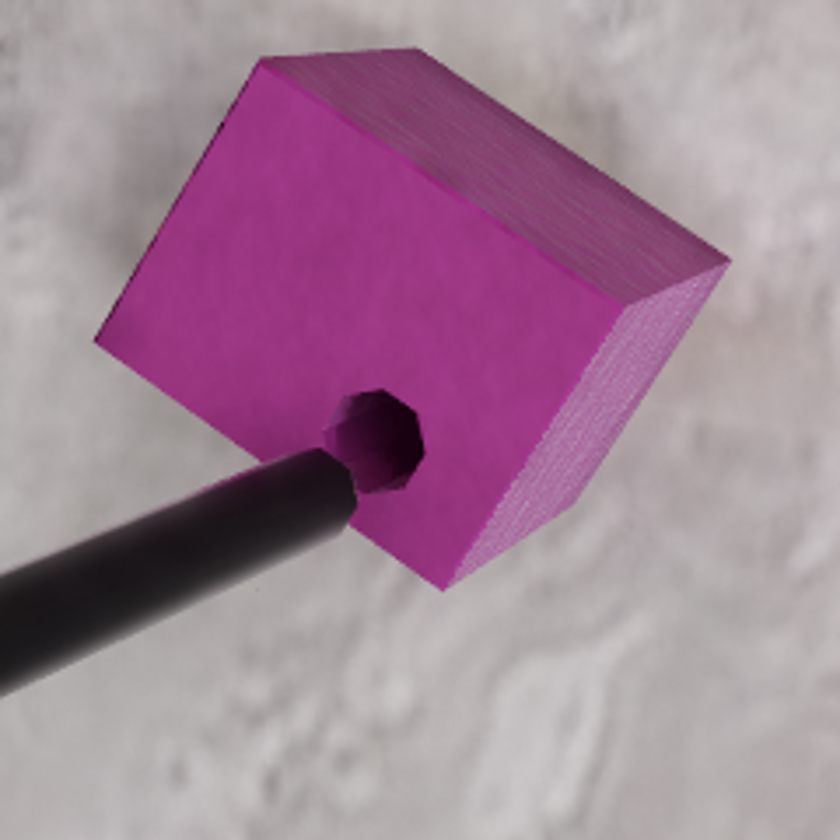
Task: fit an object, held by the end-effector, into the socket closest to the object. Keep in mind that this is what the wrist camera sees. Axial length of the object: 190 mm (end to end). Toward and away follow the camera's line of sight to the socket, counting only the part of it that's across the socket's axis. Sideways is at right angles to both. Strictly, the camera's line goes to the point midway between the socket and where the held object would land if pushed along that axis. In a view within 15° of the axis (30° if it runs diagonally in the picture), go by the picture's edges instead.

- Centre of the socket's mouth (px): (373, 442)
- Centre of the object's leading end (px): (323, 490)
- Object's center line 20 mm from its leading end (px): (215, 538)
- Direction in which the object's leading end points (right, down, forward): [0.41, -0.14, 0.90]
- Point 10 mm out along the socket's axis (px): (338, 458)
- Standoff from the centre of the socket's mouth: 11.1 mm
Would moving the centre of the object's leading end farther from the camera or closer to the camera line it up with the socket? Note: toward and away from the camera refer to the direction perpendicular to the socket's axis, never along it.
Closer
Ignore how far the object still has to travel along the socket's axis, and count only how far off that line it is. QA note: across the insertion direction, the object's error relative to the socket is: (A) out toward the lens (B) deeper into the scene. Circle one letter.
B
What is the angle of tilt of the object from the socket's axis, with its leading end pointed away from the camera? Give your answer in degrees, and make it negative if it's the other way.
-8
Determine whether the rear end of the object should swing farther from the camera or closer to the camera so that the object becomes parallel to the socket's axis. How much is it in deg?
8° closer
